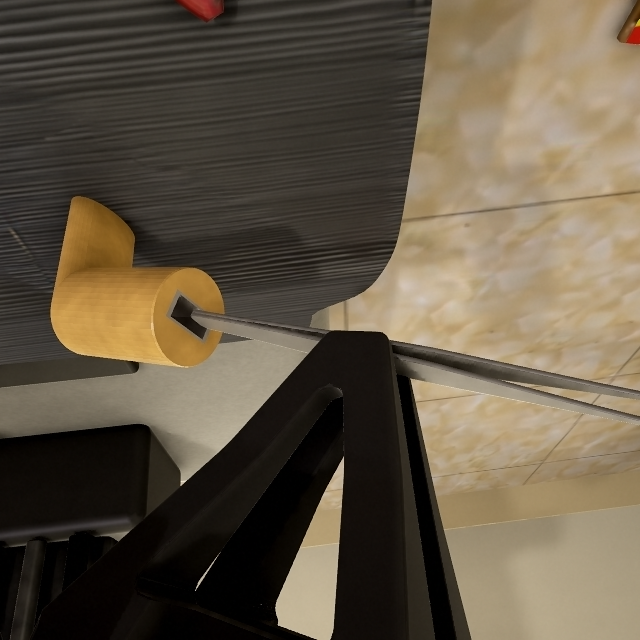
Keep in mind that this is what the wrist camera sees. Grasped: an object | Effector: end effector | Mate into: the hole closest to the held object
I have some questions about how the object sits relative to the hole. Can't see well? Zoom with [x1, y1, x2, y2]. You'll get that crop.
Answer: [110, 240, 300, 430]
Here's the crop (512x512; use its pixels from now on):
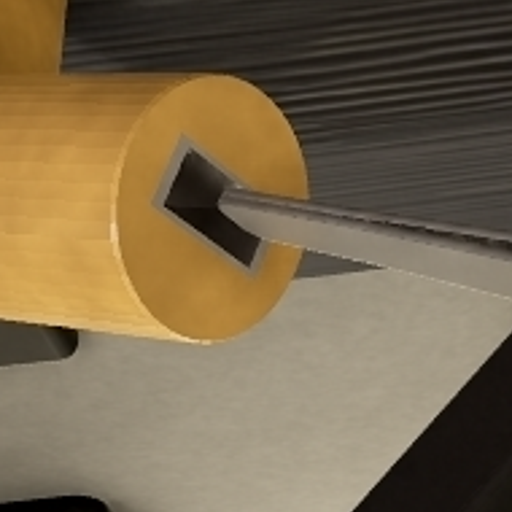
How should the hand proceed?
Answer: Tilt the object's tail end 6° up in the image and 3° away from the camera, pivoting on its leading end. Move the object 1.6 mm towards the camera. Then slide it straight in.
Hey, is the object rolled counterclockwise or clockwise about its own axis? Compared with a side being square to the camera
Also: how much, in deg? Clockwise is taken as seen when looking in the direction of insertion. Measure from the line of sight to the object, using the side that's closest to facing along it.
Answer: Clockwise, 22°
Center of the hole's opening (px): (219, 208)
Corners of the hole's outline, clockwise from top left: (188, 146), (271, 211), (249, 268), (163, 205)
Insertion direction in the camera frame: [-0.85, -0.04, 0.52]
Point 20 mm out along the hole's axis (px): (370, 217)
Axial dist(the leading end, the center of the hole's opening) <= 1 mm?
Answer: Yes
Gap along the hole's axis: 0.6 mm
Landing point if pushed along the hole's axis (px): (230, 210)
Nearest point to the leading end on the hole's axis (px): (224, 209)
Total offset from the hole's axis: 1.6 mm
